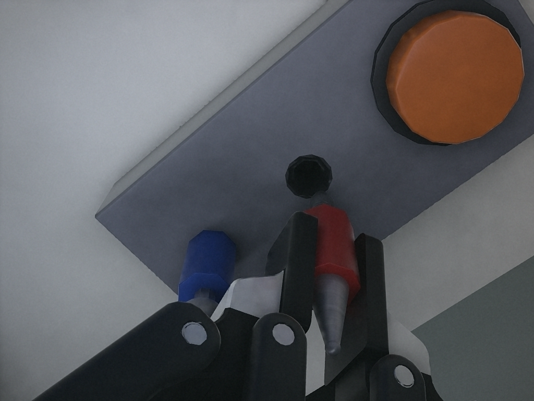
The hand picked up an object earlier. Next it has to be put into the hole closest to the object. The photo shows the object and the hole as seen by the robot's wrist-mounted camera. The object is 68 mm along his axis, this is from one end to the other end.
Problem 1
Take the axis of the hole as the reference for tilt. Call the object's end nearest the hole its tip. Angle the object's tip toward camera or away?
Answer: away
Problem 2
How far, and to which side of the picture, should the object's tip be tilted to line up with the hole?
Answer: 5° to the left
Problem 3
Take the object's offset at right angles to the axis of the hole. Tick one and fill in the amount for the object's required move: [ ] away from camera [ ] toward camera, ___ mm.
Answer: Toward camera, 6.6 mm
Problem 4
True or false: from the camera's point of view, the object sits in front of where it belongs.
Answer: False
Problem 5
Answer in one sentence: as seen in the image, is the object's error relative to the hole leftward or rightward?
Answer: Its error is rightward.
